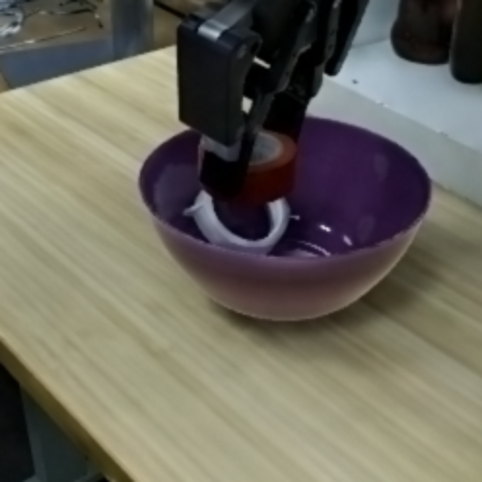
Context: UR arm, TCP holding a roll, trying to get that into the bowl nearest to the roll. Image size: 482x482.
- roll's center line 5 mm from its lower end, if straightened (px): (248, 171)
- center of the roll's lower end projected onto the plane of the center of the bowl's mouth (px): (248, 183)
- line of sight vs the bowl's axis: 61 deg
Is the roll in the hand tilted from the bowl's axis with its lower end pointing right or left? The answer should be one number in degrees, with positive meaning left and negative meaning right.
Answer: -1
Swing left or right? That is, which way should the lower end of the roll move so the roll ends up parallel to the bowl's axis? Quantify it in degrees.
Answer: 1 deg left
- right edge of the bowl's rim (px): (427, 179)
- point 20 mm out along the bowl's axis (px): (286, 141)
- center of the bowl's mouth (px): (285, 175)
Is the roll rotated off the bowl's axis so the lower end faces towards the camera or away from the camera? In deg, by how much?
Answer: 1 deg away
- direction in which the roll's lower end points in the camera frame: [-0.01, 0.87, 0.50]
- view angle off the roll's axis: 60 deg
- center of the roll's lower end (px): (248, 180)
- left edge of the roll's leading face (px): (199, 179)
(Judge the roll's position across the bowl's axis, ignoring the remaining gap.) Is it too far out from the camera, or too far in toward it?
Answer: Too far in toward the camera, 10 mm.
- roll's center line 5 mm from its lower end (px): (248, 172)
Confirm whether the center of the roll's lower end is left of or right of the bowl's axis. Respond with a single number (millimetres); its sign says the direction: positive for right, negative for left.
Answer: -19
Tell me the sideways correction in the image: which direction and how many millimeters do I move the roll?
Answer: Right, 19 mm
